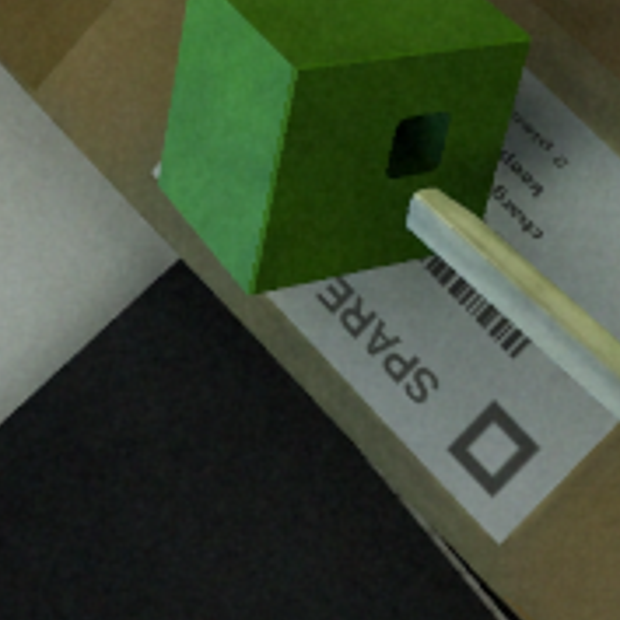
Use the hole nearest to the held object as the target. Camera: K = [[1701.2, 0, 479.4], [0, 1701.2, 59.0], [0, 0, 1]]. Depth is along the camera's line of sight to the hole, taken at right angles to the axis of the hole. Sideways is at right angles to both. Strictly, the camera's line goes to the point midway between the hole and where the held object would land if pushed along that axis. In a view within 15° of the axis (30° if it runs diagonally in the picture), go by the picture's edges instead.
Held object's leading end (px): (419,205)
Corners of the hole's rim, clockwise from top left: (398,118), (453,109), (438,171), (383,180)
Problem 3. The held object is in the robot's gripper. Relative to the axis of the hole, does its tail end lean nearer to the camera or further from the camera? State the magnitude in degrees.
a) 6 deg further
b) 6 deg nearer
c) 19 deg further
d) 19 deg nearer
a
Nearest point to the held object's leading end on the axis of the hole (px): (456,182)
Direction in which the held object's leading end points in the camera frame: [-0.64, -0.50, 0.58]
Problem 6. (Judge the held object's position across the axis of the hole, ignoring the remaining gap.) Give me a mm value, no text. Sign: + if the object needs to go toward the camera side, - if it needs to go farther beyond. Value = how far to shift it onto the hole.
-1.9
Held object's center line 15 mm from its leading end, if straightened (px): (495,281)
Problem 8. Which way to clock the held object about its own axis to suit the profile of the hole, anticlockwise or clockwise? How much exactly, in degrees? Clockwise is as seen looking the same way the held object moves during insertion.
Hard to tell from this view: somewhere between 10 deg clockwise and 19 deg anticlockwise. I'd look again from closer, or from another side.
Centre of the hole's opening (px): (418,145)
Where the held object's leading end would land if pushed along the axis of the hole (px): (382,167)
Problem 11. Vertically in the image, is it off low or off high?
Low
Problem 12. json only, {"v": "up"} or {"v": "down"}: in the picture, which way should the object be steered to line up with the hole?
{"v": "up"}
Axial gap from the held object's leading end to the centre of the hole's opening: 0.81 cm
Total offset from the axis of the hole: 0.52 cm
